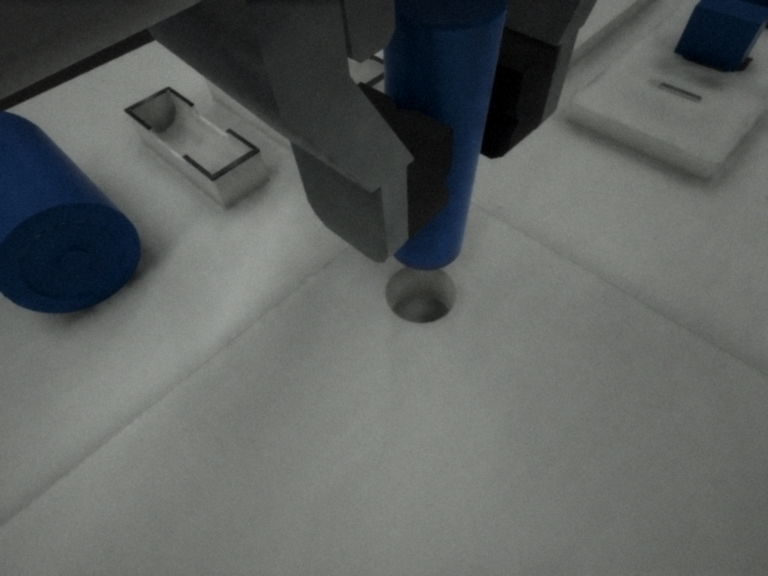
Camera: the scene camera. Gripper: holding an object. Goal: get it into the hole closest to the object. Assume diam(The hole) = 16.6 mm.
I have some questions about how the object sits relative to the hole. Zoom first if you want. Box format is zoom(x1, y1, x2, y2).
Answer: zoom(220, 0, 670, 450)
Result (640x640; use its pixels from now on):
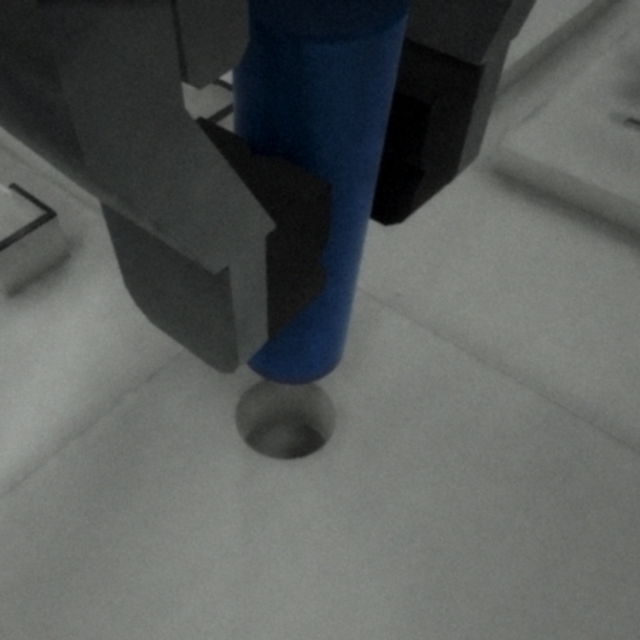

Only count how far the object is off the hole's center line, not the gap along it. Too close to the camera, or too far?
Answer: Too far.

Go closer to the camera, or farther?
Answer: Closer.

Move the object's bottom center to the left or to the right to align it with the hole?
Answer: left

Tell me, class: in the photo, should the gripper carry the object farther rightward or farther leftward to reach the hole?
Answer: It should carry it farther leftward.

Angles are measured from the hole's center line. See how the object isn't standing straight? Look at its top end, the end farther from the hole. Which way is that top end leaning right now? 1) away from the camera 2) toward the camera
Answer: 2

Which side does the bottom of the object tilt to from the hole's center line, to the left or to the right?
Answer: left

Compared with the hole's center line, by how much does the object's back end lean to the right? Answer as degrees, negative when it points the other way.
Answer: +2
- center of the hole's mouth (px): (285, 415)
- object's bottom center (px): (291, 343)
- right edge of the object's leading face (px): (344, 345)
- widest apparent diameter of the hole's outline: 100 px
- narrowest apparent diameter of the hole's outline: 82 px
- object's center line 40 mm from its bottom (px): (313, 96)
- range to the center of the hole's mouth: 11.2 cm
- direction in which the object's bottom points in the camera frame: [0.02, 0.54, 0.84]
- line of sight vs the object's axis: 39 deg
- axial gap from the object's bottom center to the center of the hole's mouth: 15 mm
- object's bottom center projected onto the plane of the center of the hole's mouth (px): (289, 399)
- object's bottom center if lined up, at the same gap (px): (286, 359)
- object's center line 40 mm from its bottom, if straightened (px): (299, 90)
